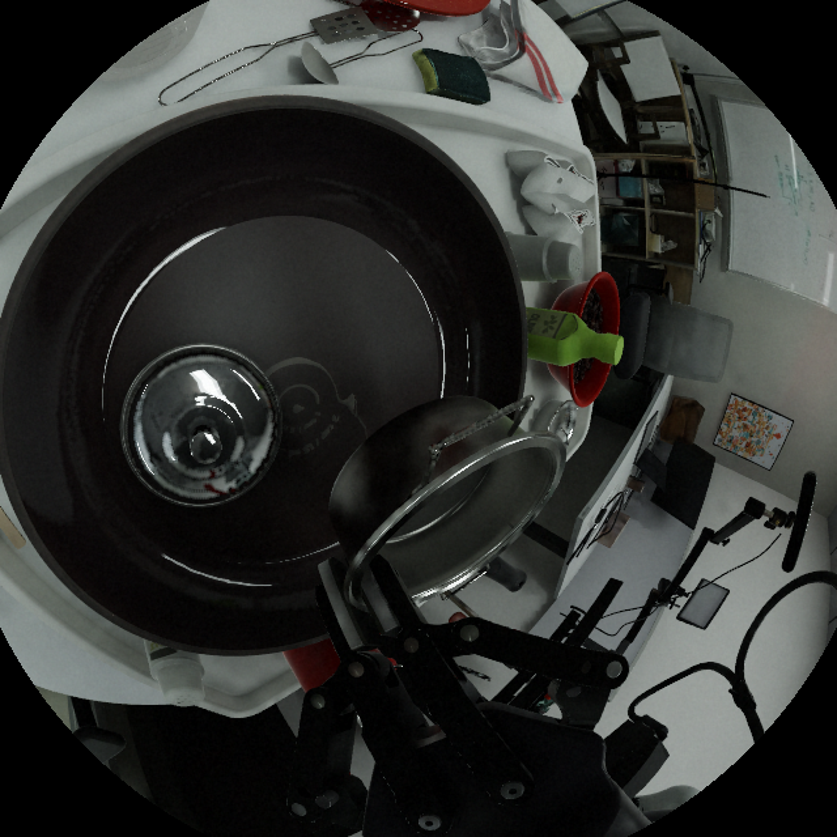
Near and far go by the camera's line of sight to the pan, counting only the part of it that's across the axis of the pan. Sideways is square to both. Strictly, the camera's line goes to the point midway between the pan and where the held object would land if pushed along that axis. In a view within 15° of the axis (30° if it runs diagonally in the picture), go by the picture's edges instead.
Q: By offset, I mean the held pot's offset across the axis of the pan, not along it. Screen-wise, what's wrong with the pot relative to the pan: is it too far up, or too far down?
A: It's too far up on the screen.
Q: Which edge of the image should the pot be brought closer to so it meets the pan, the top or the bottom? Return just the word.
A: bottom
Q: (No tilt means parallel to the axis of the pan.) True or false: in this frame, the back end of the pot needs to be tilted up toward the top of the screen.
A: True
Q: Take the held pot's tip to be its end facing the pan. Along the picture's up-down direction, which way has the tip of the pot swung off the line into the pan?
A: Upward
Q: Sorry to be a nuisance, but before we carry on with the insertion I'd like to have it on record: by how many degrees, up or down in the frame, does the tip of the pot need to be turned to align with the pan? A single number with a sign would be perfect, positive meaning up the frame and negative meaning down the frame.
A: -14.6°
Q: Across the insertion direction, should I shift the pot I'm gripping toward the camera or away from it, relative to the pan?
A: I should shift it toward the camera.
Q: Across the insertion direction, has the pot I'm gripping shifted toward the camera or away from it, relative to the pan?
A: It has shifted away from the camera.
